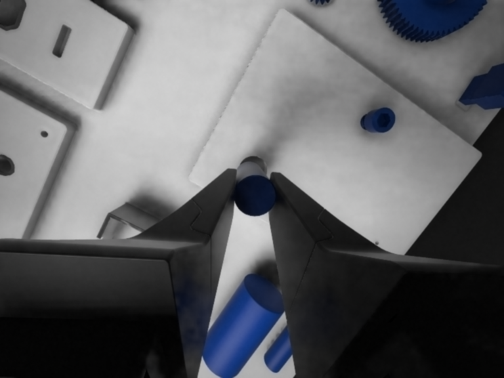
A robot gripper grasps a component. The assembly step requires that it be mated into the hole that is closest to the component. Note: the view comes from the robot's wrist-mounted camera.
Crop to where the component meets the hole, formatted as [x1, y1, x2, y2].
[200, 120, 300, 220]
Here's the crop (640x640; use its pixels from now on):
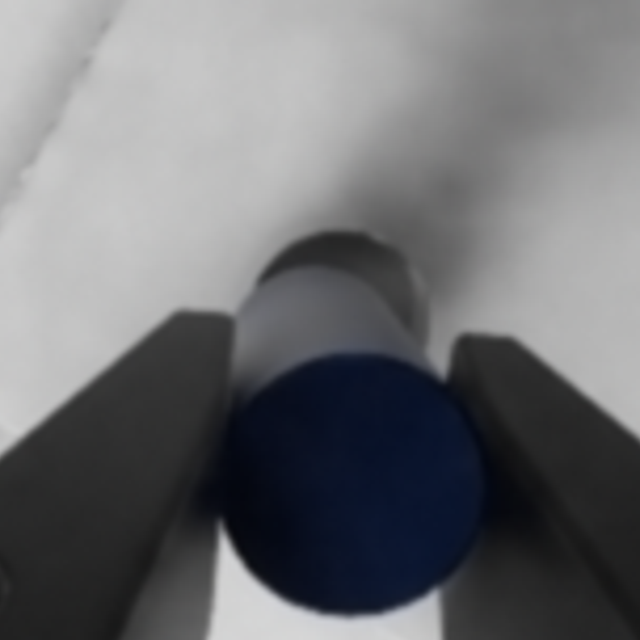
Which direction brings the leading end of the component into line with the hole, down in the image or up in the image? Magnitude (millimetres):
2.5 mm up
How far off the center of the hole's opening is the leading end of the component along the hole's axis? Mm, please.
Can't tell exactly from nearly end-on: probably 0 to 15 mm. A look from the side would help.
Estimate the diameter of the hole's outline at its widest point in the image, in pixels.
181
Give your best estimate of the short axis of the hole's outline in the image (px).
178
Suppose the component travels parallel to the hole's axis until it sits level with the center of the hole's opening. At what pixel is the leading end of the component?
(312,348)
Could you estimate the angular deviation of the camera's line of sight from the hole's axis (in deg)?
9
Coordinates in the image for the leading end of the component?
(313,353)
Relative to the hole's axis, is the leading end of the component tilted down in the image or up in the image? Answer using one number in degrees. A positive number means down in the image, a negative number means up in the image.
0
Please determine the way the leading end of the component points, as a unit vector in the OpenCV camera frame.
[-0.06, -0.22, 0.97]
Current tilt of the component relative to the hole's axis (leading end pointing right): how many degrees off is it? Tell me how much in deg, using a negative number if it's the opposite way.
-1
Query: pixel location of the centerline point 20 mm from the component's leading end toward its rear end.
(326,395)
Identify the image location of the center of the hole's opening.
(339,321)
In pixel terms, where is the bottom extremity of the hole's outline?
(339,410)
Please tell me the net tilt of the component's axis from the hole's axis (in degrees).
1
